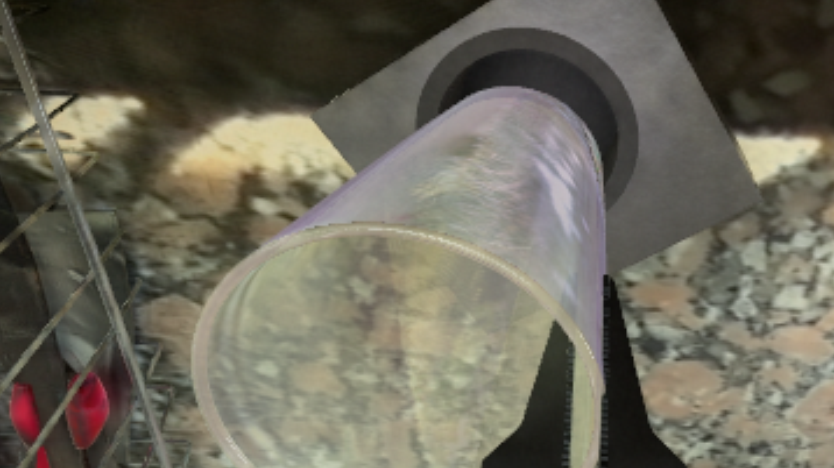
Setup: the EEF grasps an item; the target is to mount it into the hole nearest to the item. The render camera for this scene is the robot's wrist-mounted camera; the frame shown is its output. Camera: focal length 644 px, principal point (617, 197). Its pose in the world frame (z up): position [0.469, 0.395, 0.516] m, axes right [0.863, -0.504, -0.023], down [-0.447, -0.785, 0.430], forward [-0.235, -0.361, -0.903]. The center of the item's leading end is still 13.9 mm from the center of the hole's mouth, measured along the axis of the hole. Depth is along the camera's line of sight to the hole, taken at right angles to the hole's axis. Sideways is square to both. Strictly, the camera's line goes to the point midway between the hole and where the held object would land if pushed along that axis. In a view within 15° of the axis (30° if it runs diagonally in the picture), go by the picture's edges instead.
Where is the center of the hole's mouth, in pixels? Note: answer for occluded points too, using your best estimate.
(527, 140)
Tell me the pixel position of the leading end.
(517, 168)
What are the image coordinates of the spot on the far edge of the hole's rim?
(496, 213)
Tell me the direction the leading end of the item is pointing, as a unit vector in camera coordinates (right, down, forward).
[0.03, -0.40, 0.91]
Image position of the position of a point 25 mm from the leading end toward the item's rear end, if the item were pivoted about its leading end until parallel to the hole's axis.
(503, 202)
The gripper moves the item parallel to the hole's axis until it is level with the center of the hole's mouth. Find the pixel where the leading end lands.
(523, 152)
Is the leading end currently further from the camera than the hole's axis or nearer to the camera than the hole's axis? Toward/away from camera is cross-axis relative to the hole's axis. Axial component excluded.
Further
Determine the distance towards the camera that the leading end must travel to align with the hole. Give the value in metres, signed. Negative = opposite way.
0.0047
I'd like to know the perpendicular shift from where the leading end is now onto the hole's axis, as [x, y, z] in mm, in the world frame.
[3.5, 3.2, 0.0]
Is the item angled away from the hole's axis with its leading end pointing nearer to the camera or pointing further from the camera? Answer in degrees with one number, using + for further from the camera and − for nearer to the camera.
1
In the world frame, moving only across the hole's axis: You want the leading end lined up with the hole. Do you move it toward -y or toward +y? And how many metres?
+y, 0.0032 m
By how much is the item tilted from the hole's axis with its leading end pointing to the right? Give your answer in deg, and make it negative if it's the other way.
1
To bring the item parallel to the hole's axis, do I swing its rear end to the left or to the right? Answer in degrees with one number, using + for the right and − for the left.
1
